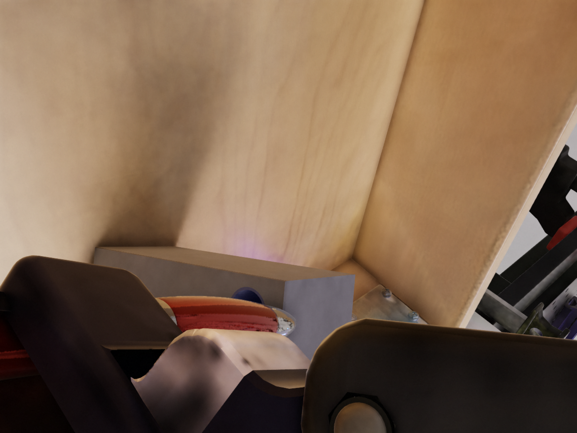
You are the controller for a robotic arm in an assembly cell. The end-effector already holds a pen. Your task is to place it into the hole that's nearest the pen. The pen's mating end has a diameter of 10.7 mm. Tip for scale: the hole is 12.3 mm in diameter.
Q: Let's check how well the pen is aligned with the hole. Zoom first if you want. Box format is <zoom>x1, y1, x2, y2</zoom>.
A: <zoom>150, 163, 420, 433</zoom>
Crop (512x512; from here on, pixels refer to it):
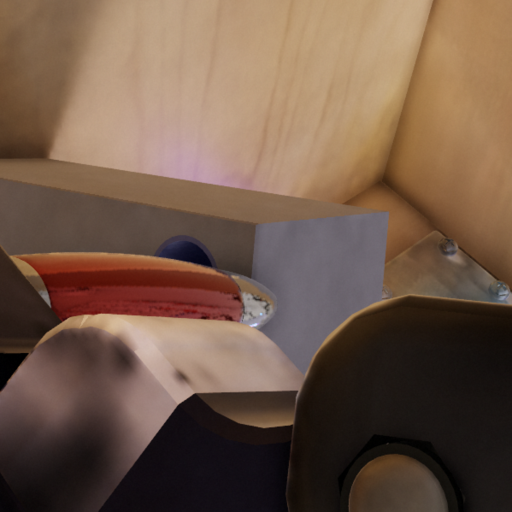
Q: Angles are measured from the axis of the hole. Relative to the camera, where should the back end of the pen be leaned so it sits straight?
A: Away from the camera
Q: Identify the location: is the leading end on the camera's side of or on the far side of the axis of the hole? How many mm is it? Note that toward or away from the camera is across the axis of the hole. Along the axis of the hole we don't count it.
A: 16.2 mm to the camera's side
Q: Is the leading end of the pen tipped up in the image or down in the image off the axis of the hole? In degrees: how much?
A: 4° down
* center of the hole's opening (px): [183, 280]
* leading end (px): [267, 304]
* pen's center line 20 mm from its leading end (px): [189, 309]
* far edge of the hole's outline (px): [153, 286]
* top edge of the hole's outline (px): [177, 240]
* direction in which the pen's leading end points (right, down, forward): [0.49, 0.14, 0.86]
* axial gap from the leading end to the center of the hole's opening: 2.0 mm
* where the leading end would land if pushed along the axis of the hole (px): [275, 302]
